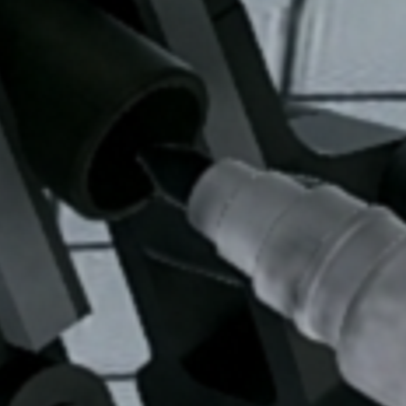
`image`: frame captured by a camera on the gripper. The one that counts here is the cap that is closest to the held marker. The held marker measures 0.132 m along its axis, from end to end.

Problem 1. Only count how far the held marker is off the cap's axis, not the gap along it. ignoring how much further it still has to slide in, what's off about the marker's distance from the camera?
it's too close
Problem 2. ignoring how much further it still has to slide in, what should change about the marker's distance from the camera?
make it farther
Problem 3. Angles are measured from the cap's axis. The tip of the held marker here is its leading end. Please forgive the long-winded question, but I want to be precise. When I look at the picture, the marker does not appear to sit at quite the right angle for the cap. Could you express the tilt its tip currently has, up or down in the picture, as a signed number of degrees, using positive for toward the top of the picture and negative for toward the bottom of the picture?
-4°
